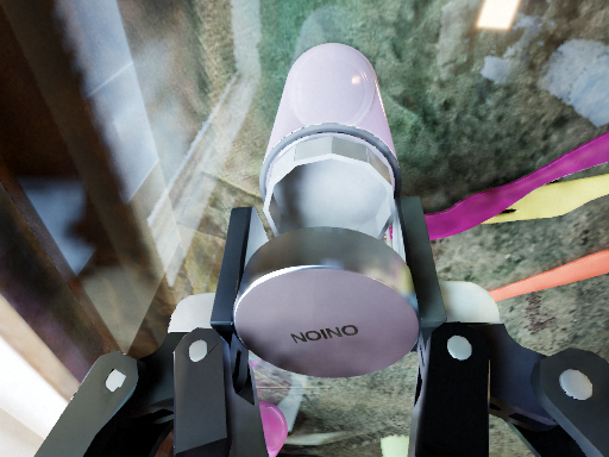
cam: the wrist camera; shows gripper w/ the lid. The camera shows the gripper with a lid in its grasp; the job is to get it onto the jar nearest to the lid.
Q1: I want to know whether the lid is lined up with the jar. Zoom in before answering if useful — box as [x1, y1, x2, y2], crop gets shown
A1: [250, 110, 540, 400]
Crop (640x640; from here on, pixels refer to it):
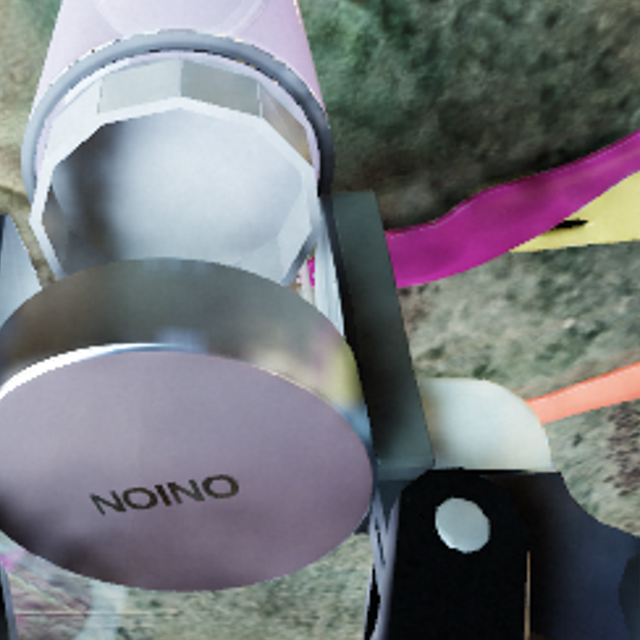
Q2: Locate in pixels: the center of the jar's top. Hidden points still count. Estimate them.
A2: (174, 225)
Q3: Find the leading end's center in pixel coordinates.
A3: (168, 399)
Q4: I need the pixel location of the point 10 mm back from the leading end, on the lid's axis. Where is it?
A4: (165, 471)
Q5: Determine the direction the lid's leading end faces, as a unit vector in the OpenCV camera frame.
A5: [0.08, -0.64, 0.77]
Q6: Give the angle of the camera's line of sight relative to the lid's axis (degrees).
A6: 50
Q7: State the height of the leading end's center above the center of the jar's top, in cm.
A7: 2.07
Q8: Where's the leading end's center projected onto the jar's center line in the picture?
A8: (172, 346)
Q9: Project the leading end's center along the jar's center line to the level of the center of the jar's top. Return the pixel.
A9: (171, 278)
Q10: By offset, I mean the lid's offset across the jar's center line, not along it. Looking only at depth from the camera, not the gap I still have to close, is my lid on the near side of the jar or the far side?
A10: It's on the far side.
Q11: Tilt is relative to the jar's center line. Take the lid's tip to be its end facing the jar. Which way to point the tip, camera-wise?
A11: Toward the camera.
